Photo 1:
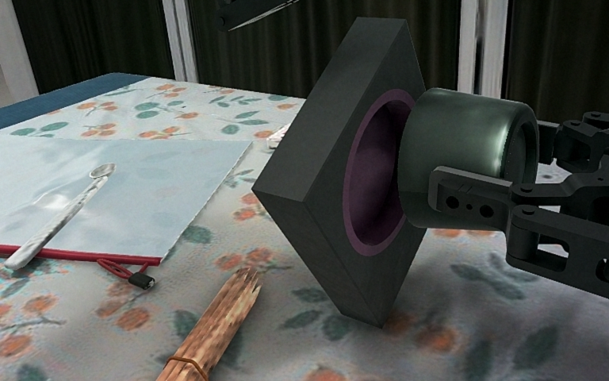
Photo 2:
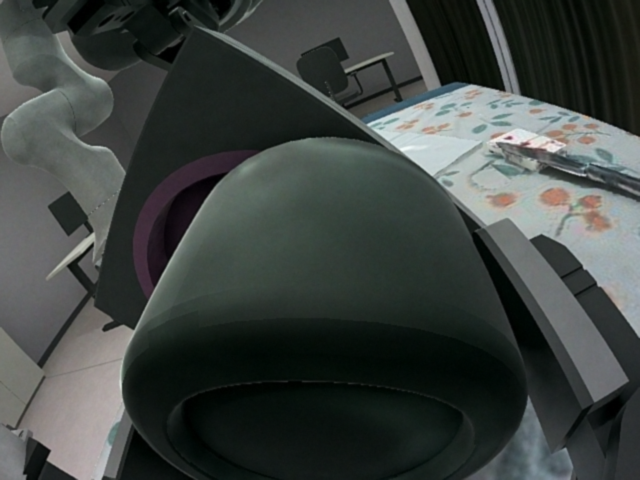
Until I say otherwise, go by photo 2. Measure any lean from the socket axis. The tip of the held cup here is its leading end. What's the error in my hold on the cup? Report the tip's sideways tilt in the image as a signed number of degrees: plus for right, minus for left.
3°
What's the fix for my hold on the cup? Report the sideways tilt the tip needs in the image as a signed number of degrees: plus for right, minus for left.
-3°
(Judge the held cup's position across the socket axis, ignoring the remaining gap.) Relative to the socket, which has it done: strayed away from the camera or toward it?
toward
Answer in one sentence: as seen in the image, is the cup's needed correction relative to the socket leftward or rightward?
Its needed correction is leftward.
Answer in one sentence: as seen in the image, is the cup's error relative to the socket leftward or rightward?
Its error is rightward.
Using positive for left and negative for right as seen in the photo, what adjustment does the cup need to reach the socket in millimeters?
+20.5 mm
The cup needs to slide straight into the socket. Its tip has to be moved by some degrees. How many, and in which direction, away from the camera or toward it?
3 degrees, toward the camera.
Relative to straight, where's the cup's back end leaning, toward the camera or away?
It's leaning toward the camera.
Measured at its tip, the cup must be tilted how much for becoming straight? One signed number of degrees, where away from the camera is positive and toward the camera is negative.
-3°
